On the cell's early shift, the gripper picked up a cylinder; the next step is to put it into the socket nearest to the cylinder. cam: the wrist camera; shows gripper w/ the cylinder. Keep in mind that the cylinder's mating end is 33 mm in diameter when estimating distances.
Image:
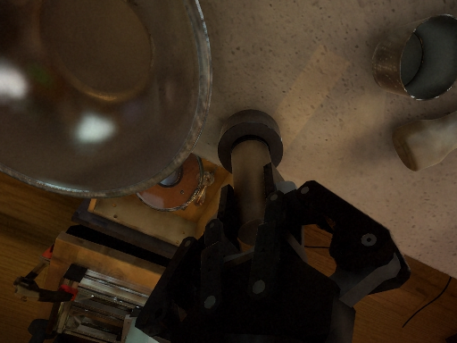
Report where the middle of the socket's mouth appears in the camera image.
(250, 152)
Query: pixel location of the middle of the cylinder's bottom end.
(249, 153)
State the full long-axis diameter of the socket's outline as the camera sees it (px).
40 px
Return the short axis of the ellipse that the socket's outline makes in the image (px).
34 px
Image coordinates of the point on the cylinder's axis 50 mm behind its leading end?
(257, 198)
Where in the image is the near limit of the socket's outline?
(250, 134)
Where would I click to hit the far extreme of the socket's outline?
(250, 169)
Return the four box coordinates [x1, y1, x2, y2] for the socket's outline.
[230, 134, 270, 169]
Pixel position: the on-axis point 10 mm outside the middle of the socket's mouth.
(250, 158)
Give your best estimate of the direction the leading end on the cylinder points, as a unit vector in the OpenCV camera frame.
[-0.05, -0.69, 0.72]
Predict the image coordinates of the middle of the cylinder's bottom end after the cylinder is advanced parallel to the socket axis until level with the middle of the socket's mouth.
(249, 150)
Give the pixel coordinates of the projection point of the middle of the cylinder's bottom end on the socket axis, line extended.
(250, 155)
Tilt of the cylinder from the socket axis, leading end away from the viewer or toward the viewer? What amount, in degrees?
toward, 10°
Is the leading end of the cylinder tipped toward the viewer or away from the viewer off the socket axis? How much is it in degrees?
toward, 10°
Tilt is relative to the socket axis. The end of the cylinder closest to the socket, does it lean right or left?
It leans left.
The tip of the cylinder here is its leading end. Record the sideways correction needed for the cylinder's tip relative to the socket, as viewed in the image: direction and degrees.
Right, 6°
